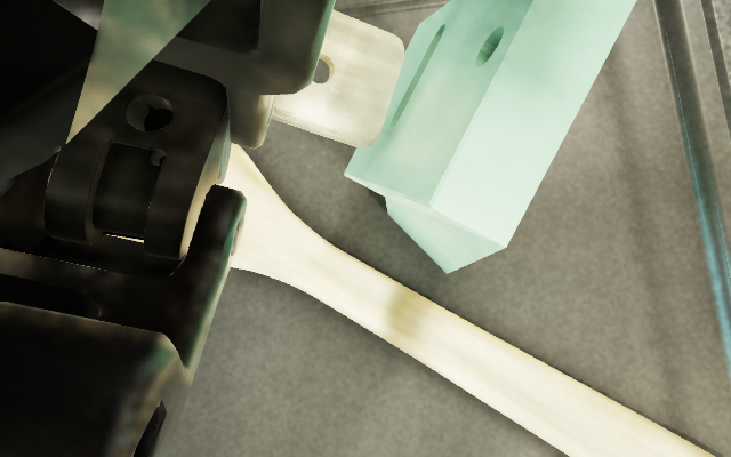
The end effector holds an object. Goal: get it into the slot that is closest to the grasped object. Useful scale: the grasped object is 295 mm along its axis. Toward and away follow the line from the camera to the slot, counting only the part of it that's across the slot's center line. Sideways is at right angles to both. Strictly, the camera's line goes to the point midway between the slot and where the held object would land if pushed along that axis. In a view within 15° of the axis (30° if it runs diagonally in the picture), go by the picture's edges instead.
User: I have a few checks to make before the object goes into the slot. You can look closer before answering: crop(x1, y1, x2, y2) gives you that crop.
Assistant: crop(280, 0, 530, 250)
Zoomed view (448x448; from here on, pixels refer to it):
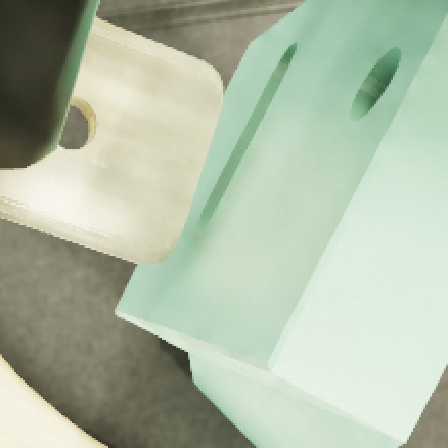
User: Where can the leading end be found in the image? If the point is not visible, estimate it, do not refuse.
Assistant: (196, 173)
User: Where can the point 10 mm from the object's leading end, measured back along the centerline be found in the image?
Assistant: (126, 147)
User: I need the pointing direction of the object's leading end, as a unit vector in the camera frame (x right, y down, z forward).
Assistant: [0.91, 0.26, 0.32]
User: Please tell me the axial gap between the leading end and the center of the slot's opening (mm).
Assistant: 3.9
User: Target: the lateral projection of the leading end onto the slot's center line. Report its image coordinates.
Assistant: (220, 123)
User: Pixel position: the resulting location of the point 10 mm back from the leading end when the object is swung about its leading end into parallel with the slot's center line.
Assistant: (129, 135)
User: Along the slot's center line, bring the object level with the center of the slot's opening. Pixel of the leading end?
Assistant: (221, 188)
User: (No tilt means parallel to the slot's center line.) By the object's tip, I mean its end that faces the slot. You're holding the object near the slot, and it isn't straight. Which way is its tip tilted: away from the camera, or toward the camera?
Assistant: away
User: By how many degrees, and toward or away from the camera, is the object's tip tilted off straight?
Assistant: 7 degrees, away from the camera.
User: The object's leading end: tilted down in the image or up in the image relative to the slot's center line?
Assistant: up
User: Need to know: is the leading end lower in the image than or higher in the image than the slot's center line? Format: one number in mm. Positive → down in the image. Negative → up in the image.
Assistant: 7.0
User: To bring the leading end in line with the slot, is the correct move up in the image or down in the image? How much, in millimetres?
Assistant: 7.0 mm up
